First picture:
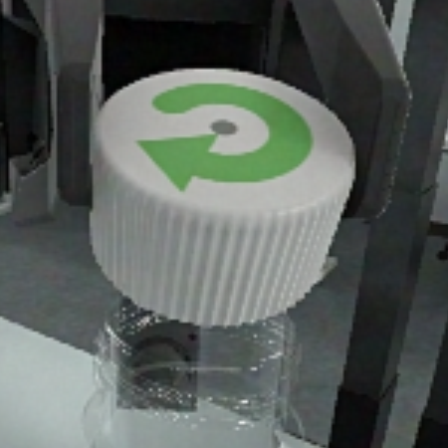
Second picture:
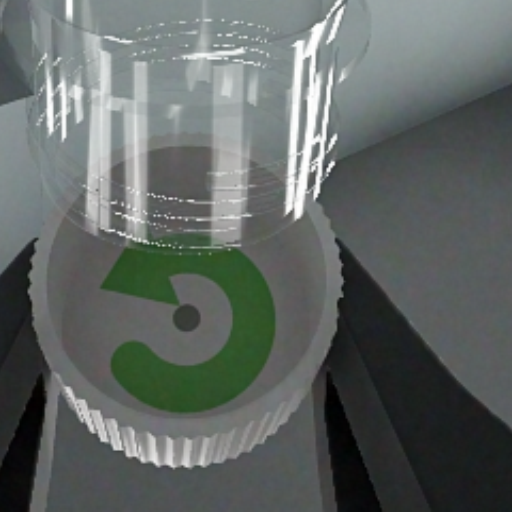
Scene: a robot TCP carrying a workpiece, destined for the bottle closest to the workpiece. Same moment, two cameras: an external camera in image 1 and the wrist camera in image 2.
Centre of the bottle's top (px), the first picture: (198, 319)
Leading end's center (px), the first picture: (206, 235)
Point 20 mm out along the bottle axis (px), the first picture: (208, 177)
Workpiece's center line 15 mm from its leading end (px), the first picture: (221, 142)
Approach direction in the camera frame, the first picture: [-0.03, 0.93, 0.36]
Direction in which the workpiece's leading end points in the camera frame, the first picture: [-0.04, 0.68, 0.73]
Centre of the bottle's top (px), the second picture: (183, 159)
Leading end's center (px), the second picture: (187, 269)
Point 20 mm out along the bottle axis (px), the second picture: (179, 308)
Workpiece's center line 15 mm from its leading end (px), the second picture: (186, 317)
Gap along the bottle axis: 11.4 mm
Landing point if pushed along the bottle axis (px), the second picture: (190, 180)
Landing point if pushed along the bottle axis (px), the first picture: (201, 309)
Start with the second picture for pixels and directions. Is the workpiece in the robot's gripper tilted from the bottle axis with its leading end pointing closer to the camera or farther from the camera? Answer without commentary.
Closer
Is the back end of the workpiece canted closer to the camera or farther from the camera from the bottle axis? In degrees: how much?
Farther, 25°
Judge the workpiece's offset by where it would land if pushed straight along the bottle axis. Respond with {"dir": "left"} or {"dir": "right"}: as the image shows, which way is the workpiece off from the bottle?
{"dir": "right"}
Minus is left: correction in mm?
-0.7 mm
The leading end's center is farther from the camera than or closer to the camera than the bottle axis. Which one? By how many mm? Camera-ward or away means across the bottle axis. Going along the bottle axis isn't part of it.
Closer, 3.2 mm
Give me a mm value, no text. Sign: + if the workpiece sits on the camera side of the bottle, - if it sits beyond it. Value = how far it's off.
3.2
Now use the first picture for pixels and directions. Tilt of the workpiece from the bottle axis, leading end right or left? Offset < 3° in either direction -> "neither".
Left
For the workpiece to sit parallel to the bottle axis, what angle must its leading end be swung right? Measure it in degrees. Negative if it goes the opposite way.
4
